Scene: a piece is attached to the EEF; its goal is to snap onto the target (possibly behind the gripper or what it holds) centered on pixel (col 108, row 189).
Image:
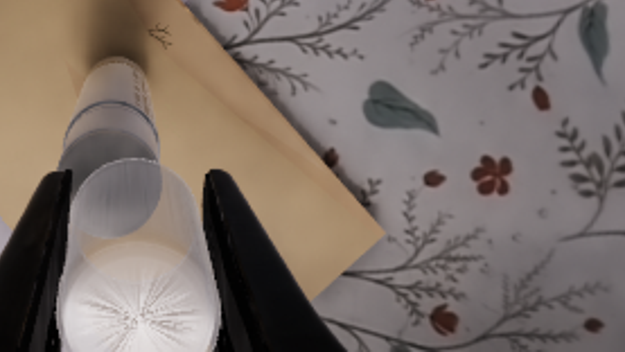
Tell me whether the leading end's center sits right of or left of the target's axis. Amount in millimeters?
right, 5.6 mm

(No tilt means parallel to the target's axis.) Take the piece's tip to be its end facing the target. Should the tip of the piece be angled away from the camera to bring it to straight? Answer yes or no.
yes

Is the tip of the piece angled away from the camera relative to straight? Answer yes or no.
no

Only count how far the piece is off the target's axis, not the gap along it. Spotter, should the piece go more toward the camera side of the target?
Yes

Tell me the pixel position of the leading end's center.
(134, 221)

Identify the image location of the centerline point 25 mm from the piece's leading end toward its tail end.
(138, 318)

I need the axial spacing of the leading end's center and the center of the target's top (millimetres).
5.2 mm

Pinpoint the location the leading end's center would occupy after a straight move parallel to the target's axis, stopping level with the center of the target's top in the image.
(134, 209)

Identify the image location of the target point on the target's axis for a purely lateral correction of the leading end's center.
(107, 201)

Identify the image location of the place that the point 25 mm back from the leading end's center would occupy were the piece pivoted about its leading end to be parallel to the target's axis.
(137, 303)
